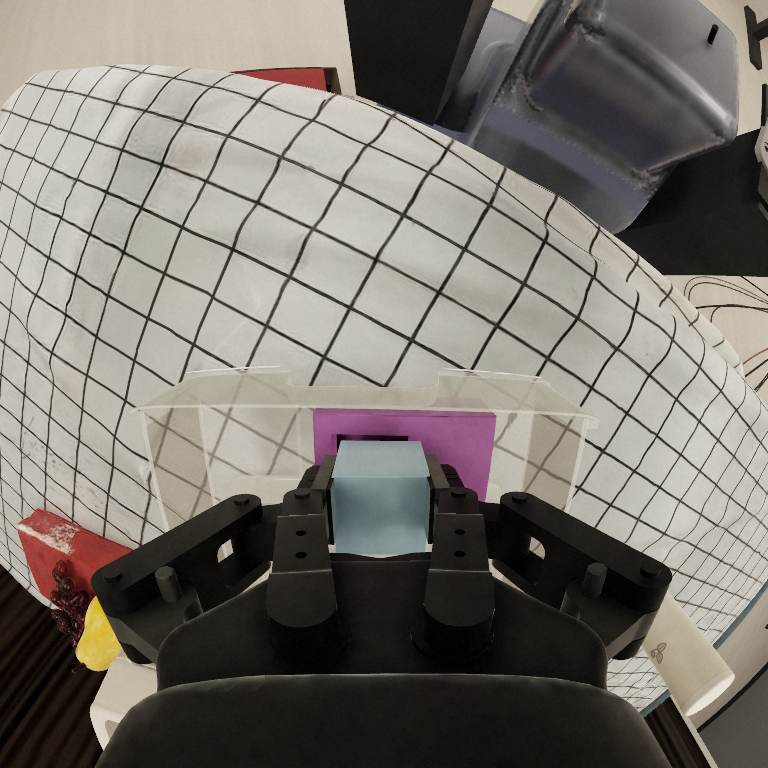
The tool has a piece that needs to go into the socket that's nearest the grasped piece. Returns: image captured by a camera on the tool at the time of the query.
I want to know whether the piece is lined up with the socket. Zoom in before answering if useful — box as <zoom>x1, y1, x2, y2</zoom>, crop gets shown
<zoom>270, 390, 430, 550</zoom>
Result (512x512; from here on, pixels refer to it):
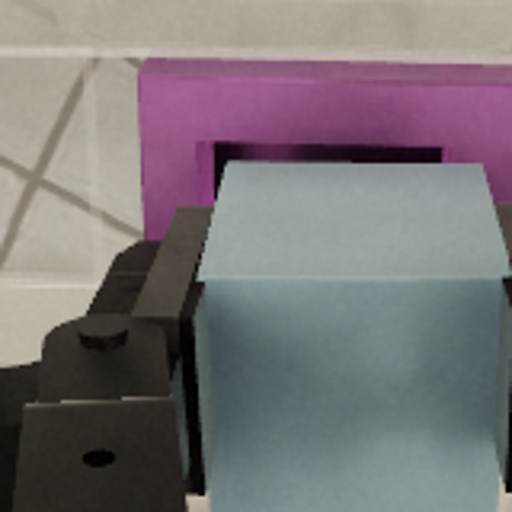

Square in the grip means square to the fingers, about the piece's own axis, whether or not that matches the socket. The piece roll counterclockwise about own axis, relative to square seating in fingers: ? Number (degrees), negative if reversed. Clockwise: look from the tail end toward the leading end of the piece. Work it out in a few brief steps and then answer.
Across its leading end, its midline runs from (229, 274) to (477, 275)
Square in the fingers, that would run from (229, 276) to (477, 273)
So it's rolled about 1° clockwise
=> -1

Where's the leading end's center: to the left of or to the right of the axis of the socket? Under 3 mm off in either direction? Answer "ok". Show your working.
Leading end at (353, 275), socket at (323, 261)
Gap along the axis ≈ 5.1 mm
Pushed straight in, it lands at (353, 259)
Its miss has a component of 29.5 px right
Scale that way ≈ 6.9 px/mm
Offset = 29.5 / 6.9 = 4.3 mm
=> right

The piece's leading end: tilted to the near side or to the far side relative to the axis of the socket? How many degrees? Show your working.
If it were straight, the piece would be seen about 27° from end-on
It's seen about 27° from end-on
Its tail end leans 27 - 27 = 0°
=> 0°

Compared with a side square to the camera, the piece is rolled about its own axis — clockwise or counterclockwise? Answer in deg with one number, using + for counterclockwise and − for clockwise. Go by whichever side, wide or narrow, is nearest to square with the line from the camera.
-1

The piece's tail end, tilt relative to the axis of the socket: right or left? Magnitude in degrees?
0°

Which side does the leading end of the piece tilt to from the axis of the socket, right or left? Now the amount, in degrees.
0°

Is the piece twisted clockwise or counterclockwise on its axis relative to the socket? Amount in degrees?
counterclockwise, 1°

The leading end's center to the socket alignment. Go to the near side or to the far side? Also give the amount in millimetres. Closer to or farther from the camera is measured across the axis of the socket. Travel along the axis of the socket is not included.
far side, 0.4 mm
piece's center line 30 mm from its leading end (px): (354, 389)
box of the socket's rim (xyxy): [195, 140, 456, 369]
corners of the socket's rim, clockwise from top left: (195, 140), (456, 146), (443, 369), (202, 363)
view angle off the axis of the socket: 27°
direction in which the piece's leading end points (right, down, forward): [-0.01, -0.22, 0.97]
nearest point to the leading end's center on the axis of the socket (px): (322, 277)
